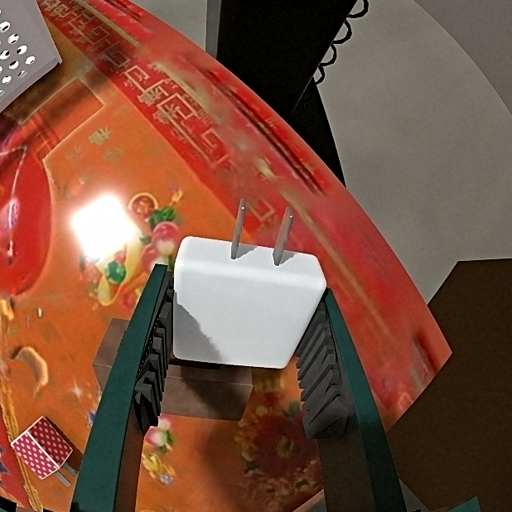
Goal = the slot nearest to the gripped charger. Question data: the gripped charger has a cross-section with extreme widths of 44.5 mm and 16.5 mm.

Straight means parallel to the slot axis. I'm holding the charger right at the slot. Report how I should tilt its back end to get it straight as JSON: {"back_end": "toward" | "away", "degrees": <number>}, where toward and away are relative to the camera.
{"back_end": "away", "degrees": 5}
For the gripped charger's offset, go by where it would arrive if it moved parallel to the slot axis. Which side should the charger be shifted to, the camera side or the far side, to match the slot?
The far side, 4.7 mm.
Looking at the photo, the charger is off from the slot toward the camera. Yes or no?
Yes
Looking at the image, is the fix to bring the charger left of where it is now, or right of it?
The fix is to bring it left.
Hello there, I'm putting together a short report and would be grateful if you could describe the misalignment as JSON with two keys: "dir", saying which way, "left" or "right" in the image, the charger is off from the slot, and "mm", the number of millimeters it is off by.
{"dir": "right", "mm": 24.3}
